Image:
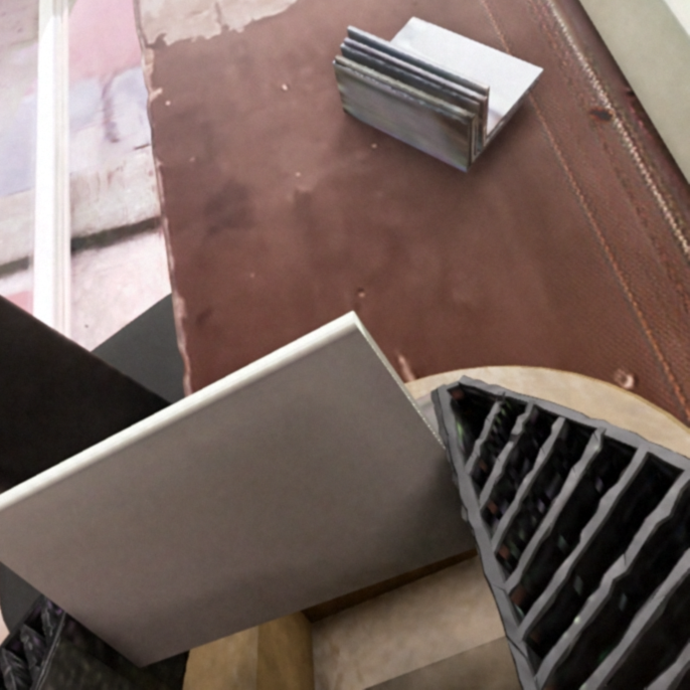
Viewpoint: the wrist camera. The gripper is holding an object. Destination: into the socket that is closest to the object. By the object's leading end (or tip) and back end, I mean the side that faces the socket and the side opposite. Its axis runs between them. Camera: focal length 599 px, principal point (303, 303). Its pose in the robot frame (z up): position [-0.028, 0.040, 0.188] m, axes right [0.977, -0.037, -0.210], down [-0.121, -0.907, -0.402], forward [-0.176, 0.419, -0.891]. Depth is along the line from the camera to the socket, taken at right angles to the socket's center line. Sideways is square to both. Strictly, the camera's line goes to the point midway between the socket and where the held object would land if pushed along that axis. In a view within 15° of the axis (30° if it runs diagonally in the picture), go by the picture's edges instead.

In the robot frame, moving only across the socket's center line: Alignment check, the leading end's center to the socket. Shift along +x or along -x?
+x
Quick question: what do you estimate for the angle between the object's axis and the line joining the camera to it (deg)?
51
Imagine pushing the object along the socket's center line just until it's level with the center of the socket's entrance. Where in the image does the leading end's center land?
(374, 607)
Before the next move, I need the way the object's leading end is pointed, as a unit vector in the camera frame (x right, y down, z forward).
[0.54, 0.74, 0.40]
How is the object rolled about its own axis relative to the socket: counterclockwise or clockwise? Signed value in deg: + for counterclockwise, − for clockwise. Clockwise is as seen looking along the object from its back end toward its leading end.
-6
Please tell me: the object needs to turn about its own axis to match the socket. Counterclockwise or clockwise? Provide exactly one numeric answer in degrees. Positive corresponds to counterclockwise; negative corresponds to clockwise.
6
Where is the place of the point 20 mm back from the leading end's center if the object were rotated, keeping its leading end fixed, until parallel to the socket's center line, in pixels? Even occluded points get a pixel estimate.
(237, 433)
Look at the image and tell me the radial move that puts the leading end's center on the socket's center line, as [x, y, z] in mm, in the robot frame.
[5.9, 4.6, -0.8]
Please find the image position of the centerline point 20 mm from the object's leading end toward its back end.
(231, 438)
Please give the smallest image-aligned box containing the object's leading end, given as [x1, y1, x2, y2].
[140, 387, 506, 668]
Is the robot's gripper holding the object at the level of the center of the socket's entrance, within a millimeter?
no
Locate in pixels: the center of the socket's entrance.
(406, 575)
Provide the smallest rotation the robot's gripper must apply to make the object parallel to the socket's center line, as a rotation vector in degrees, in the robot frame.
[-1, 2, -2]
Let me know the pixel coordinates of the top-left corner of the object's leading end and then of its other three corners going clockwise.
(183, 512), (461, 387), (506, 538), (140, 668)
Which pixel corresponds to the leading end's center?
(307, 522)
